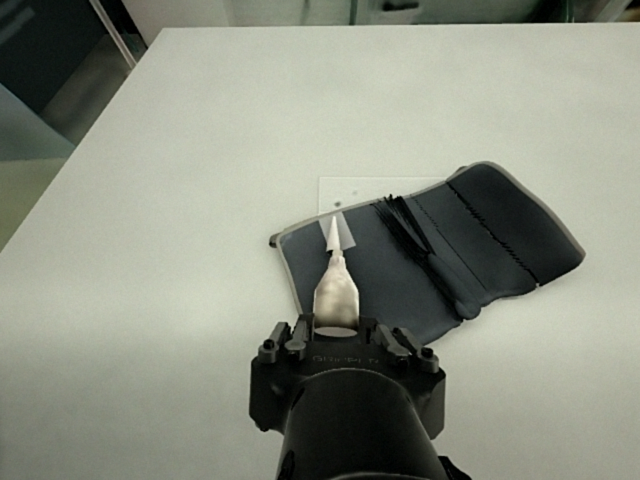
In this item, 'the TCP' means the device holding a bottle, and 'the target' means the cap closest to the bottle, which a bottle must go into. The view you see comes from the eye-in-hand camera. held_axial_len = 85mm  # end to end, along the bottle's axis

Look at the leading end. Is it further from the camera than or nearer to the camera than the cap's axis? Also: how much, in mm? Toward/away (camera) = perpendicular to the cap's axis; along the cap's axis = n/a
Hard to tell from this view: somewhere between 11 mm nearer and 0 mm. I'd look again from closer, or from another side.
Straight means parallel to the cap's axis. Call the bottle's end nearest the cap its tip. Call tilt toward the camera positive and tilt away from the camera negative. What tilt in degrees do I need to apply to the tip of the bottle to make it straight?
+4°
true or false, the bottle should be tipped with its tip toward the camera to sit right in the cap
true
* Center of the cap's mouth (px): (333, 252)
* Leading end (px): (337, 252)
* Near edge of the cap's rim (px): (333, 250)
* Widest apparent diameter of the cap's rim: 12 px
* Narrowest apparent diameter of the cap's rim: 5 px
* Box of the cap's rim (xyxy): [327, 250, 338, 255]
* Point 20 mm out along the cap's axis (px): (332, 269)
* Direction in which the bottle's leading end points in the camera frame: [0.07, -0.83, 0.56]
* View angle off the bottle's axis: 59°
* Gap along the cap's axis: 2 mm
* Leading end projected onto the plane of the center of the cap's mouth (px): (337, 250)
